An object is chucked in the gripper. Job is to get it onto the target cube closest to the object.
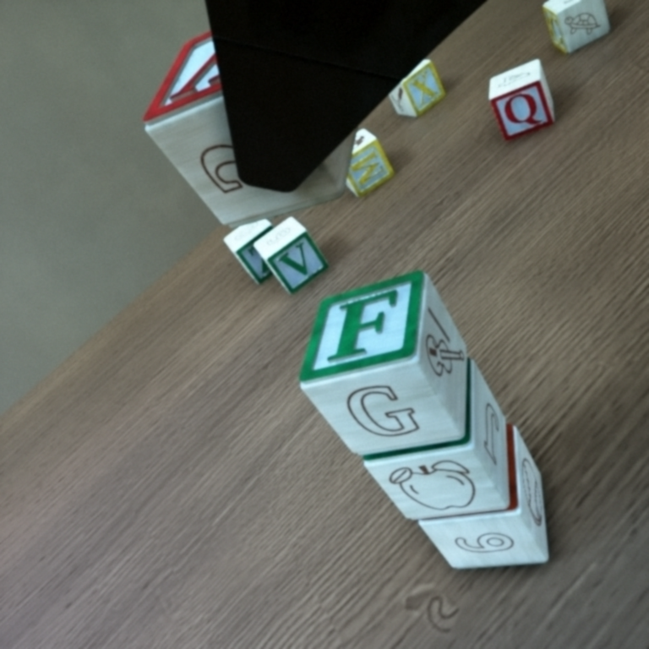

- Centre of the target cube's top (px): [361, 324]
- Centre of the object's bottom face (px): [295, 170]
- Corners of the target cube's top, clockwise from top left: [321, 299], [423, 268], [413, 355], [296, 382]
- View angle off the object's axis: 61 degrees
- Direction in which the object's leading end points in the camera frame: [0.46, 0.58, 0.67]
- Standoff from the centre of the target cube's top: 34.1 mm
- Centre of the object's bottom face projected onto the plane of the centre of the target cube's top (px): [363, 280]

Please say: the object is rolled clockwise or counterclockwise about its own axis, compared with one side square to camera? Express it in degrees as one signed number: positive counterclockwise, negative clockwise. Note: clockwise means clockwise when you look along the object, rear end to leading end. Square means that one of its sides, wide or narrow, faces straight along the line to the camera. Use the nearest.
-31

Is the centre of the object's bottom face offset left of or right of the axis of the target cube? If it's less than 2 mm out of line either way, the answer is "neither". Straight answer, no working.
Right

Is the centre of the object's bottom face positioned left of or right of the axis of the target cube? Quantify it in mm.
6.1 mm right

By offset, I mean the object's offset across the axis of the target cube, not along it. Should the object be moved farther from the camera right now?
No

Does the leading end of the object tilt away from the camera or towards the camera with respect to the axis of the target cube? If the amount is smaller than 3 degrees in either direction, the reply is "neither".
Away

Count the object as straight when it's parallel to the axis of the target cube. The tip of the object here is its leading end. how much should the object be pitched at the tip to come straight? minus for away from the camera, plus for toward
+10°

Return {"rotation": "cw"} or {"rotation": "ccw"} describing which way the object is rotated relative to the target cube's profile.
{"rotation": "cw"}

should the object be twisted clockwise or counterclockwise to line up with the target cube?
counterclockwise
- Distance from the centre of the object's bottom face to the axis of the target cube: 17.2 mm
